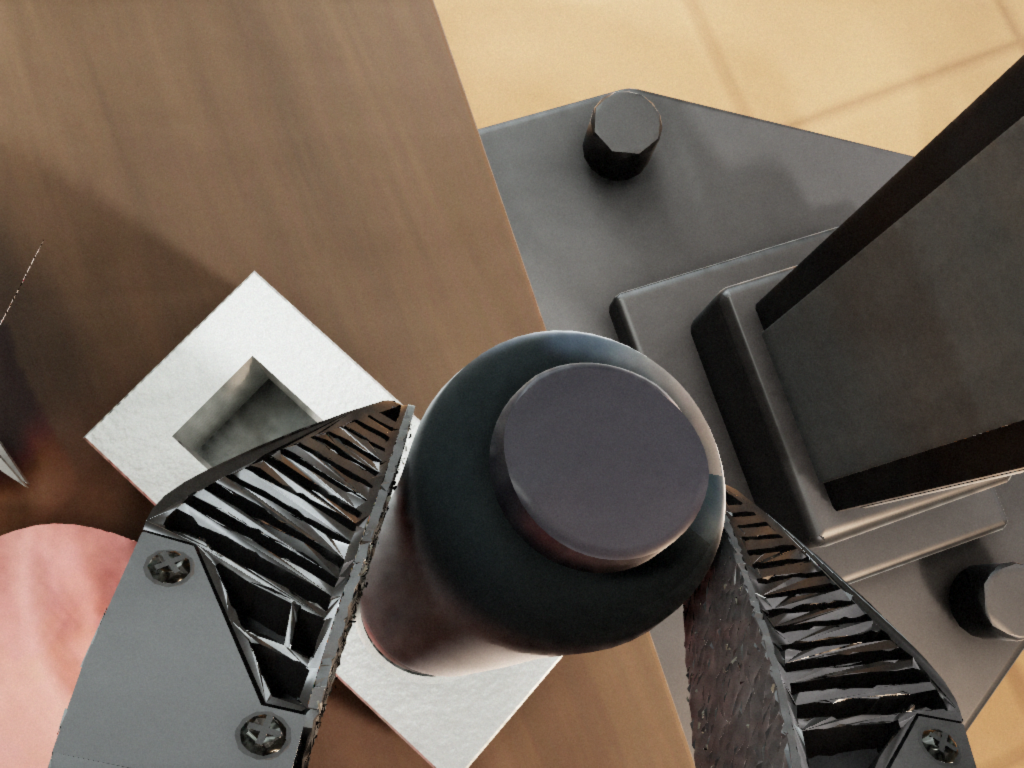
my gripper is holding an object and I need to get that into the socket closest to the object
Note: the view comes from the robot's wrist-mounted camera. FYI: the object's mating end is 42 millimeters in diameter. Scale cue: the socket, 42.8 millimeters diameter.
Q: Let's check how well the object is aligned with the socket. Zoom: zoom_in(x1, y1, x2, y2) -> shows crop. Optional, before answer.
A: zoom_in(200, 218, 750, 768)
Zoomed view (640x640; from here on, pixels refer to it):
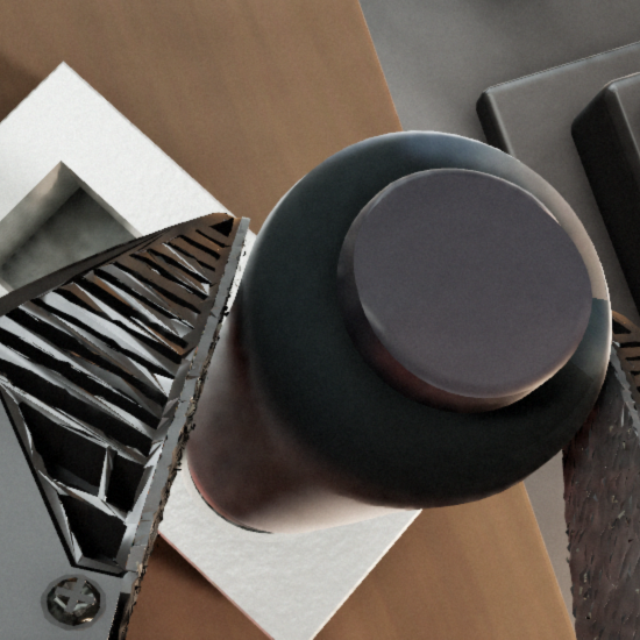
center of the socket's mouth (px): [272, 444]
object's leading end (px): [270, 443]
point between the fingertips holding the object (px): [411, 267]
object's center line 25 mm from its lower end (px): [293, 424]
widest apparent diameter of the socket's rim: 193 px
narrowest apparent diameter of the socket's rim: 188 px
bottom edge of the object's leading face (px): [271, 531]
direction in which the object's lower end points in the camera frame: [-0.25, 0.34, 0.91]

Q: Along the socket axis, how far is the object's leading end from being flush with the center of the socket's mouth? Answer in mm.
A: Can't tell exactly from nearly end-on: about 0 to 21 mm. A look from the side would help.
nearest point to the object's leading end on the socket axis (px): [272, 443]
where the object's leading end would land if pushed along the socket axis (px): [270, 443]
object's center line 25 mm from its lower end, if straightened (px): [270, 442]

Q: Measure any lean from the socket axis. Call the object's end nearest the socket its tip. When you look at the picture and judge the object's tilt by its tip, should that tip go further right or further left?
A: The tip should go further right.

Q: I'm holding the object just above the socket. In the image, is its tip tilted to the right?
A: No

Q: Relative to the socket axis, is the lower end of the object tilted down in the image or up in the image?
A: down

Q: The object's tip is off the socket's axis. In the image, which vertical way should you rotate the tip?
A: Up
